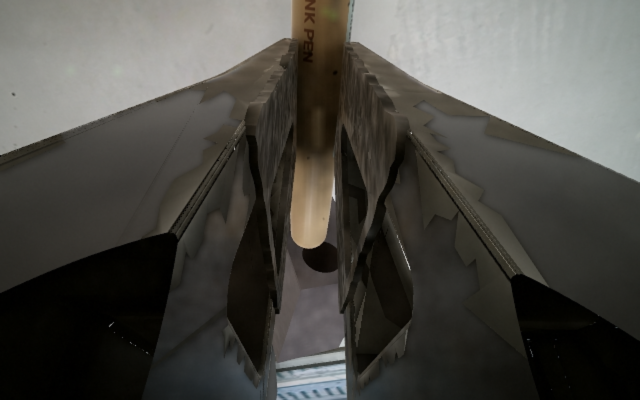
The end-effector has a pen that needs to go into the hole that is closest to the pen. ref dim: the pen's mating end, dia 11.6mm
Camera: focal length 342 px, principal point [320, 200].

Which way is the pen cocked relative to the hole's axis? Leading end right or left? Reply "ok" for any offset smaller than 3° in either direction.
Right

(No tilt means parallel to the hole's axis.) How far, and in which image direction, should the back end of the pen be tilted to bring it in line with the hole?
10° to the right

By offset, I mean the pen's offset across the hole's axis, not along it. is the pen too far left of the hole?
yes

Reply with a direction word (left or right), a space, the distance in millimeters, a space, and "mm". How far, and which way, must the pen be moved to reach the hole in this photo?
right 5.3 mm

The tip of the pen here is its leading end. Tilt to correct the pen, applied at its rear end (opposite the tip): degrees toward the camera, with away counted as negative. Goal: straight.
3°

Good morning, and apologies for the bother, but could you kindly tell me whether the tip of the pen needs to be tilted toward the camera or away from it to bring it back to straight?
Away

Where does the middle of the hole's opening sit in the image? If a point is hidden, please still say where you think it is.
[322, 256]

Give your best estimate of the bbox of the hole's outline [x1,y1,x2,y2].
[302, 240, 341, 272]

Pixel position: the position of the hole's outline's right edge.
[341, 262]

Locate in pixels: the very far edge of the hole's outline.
[326, 242]

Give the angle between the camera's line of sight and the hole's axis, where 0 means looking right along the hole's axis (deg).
42°

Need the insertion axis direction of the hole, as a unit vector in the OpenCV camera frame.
[-0.22, 0.74, 0.63]

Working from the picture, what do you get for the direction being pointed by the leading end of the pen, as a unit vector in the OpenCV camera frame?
[-0.07, 0.81, 0.58]

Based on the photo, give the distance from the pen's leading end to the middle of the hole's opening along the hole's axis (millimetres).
4.3 mm

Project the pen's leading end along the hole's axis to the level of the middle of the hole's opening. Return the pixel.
[305, 251]

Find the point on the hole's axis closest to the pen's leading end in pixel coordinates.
[325, 246]

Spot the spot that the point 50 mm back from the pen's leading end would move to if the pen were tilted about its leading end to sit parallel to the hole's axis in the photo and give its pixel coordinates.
[357, 79]
